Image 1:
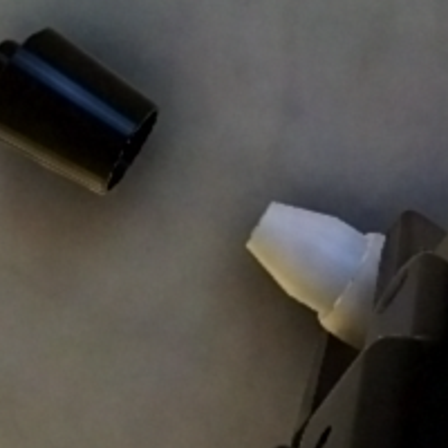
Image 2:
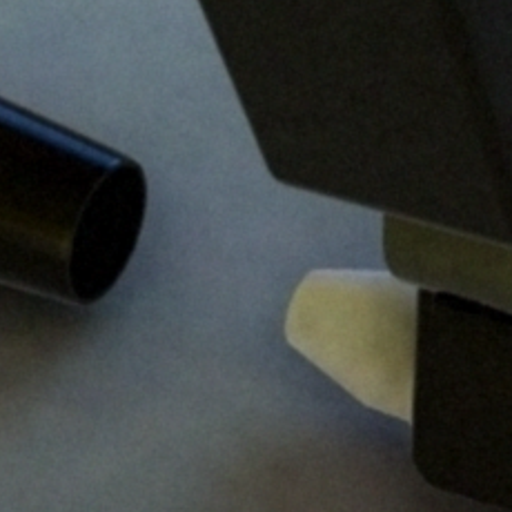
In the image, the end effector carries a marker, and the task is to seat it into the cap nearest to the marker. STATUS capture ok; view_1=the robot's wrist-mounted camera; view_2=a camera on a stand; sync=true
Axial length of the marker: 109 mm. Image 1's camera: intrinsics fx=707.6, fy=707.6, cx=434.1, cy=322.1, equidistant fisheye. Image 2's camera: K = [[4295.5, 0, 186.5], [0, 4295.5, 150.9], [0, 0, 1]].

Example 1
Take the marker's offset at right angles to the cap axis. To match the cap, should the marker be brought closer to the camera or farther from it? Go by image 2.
Closer
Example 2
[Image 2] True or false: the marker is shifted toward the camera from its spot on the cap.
False
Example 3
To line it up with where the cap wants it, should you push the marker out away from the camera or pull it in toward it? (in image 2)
Pull in
